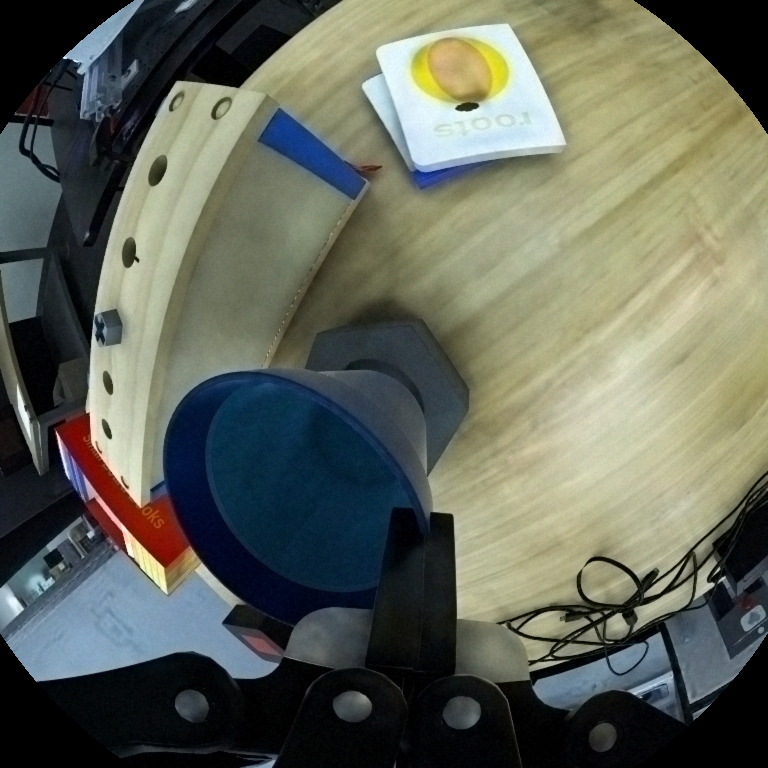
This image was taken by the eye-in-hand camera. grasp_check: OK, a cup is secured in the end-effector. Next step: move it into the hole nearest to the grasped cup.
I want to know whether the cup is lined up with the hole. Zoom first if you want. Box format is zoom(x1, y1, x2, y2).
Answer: zoom(170, 230, 620, 680)
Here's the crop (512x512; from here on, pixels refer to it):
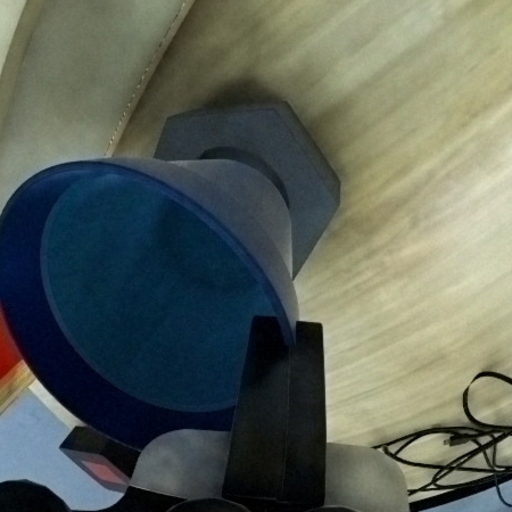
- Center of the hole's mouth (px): (229, 206)
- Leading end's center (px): (223, 227)
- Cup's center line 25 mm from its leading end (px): (202, 249)
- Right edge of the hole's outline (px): (289, 212)
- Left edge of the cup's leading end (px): (161, 219)
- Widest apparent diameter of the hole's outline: 120 px
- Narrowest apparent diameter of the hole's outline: 106 px
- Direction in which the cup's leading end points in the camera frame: [0.23, -0.17, 0.96]
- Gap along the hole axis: 38.5 mm
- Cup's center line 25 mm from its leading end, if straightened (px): (200, 256)
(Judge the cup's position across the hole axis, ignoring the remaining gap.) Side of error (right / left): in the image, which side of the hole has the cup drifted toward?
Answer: Right
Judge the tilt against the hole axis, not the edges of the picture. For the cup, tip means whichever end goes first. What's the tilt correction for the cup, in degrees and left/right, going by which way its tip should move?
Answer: 2° right
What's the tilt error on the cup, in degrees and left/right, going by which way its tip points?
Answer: 2° left
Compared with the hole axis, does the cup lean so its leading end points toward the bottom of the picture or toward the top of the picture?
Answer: Down
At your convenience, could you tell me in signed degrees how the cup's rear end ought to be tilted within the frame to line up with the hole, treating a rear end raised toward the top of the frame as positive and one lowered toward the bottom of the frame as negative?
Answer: -7°
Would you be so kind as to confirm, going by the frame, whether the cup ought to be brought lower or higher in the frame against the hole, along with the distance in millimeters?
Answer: Lower, 7.1 mm
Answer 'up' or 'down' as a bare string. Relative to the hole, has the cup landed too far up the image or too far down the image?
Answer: up
